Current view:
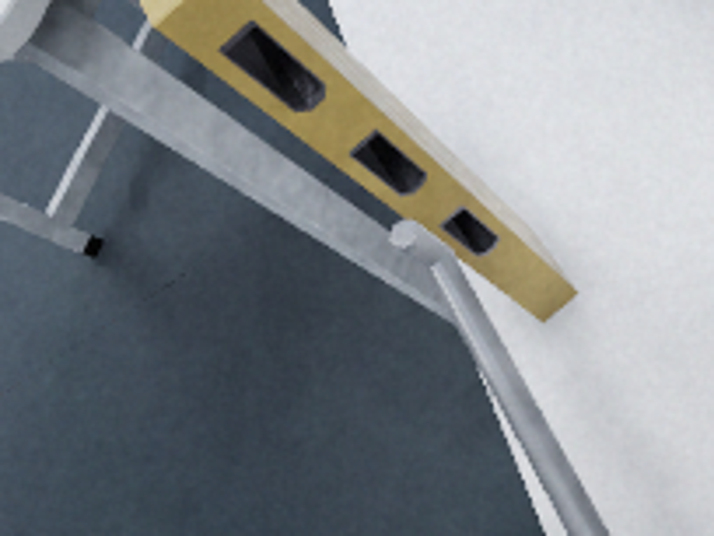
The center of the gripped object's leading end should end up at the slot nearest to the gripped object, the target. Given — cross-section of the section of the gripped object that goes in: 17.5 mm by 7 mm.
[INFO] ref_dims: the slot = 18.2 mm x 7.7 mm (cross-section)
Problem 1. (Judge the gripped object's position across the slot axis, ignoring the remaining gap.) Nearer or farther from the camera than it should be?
farther

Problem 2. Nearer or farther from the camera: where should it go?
nearer

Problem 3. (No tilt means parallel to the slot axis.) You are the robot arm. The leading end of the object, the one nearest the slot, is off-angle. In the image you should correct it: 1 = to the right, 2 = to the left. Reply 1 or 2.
2

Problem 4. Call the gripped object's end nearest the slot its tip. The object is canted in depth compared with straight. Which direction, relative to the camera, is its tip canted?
Toward the camera

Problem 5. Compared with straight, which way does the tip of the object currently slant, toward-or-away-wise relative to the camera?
Toward the camera

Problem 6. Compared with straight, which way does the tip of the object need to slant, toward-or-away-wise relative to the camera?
Away from the camera
